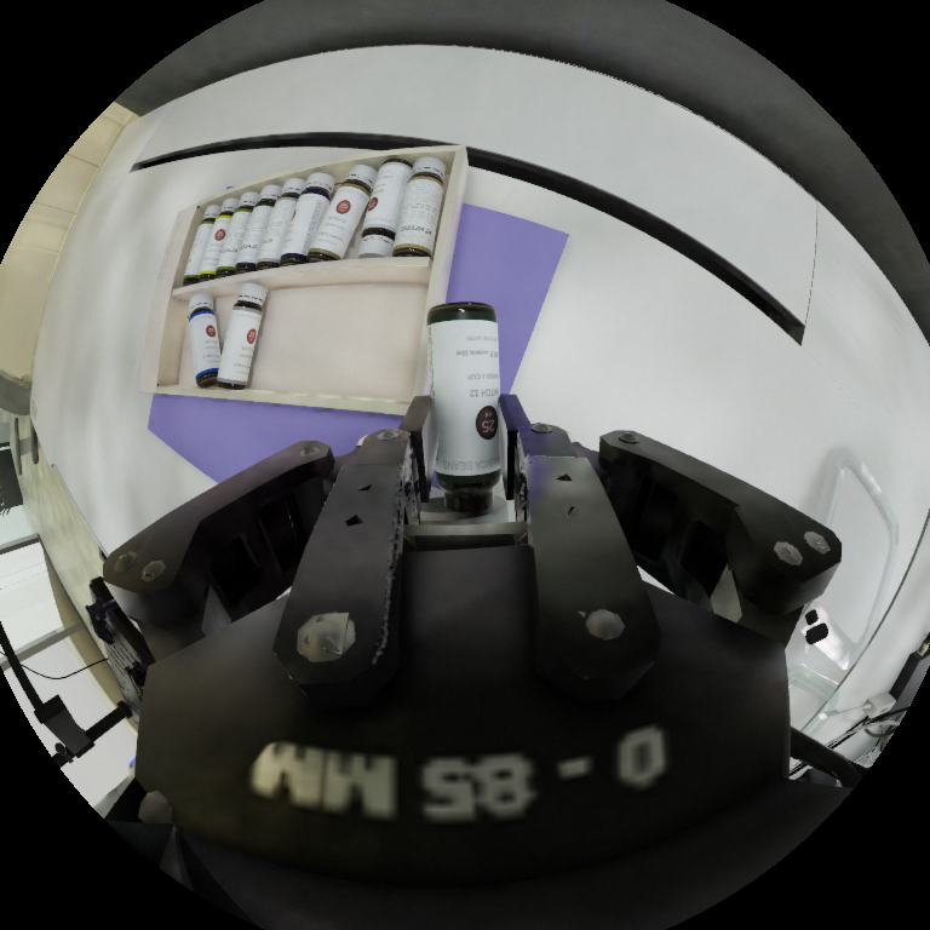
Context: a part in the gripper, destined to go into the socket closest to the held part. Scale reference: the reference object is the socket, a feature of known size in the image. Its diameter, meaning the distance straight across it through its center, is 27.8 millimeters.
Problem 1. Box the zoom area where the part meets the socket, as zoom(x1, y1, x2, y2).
zoom(290, 280, 600, 590)
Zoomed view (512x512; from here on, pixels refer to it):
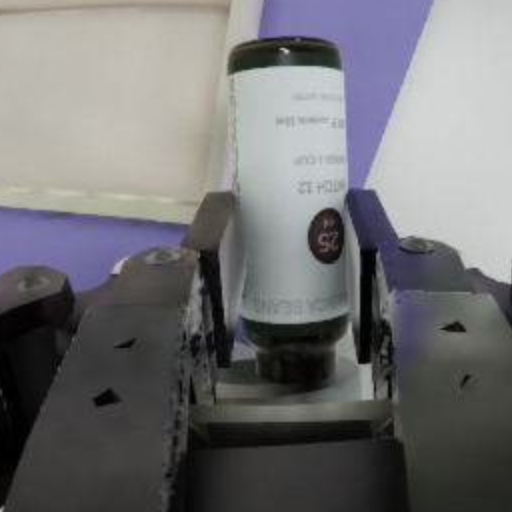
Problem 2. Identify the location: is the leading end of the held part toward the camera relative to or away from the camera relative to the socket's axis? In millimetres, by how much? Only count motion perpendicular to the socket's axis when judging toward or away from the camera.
Toward, 12.8 mm
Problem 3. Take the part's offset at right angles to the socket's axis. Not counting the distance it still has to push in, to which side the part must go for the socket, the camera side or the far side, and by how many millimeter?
To the far side, 12.8 mm.
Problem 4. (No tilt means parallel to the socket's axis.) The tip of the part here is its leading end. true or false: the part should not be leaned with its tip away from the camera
true
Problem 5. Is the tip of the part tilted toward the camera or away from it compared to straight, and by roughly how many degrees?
Away from the camera, 7°
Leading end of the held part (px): [297, 369]
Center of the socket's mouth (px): [260, 370]
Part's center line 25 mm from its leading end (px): [292, 258]
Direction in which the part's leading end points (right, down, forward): [0.04, 0.97, 0.25]
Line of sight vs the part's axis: 69 deg
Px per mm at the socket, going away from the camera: 1.0
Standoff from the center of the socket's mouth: 2.9 mm
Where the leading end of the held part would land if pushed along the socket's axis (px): [297, 381]
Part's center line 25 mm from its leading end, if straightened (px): [292, 257]
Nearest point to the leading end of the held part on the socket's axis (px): [260, 358]
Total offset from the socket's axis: 15.4 mm
